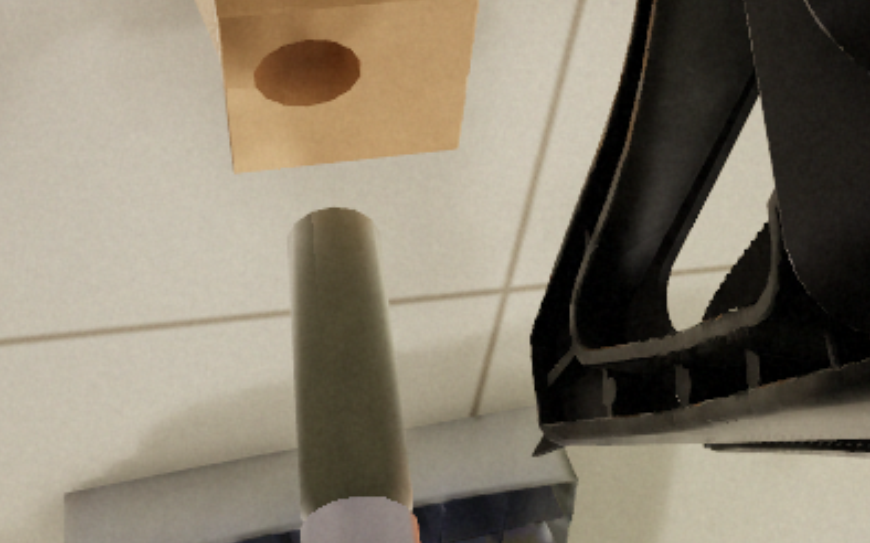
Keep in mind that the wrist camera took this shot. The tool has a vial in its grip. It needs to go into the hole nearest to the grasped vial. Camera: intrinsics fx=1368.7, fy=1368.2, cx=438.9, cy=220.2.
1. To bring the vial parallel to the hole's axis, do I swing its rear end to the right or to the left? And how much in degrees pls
Right, 3 deg
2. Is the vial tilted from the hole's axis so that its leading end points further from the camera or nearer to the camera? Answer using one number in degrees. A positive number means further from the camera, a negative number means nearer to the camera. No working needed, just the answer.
16
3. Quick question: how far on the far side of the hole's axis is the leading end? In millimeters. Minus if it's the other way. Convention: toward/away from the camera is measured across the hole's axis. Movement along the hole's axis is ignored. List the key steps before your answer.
Leading end at (333, 238), hole at (307, 74)
Gap along the axis ≈ 32.3 mm
Pushed straight in, it lands at (306, 72)
Its miss has a component of 1.8 px nearer to the camera
Scale that way ≈ 3.66 px/mm
Offset = 1.8 / 3.66 = 0.5 mm
Answer: -0.5
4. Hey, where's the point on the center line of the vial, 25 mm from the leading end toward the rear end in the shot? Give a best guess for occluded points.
(344, 358)
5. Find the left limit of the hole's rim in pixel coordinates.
(253, 82)
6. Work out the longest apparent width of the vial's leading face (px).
93 px
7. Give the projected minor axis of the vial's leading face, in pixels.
68 px
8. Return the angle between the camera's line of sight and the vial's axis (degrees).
43 deg
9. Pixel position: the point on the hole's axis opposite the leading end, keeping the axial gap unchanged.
(334, 239)
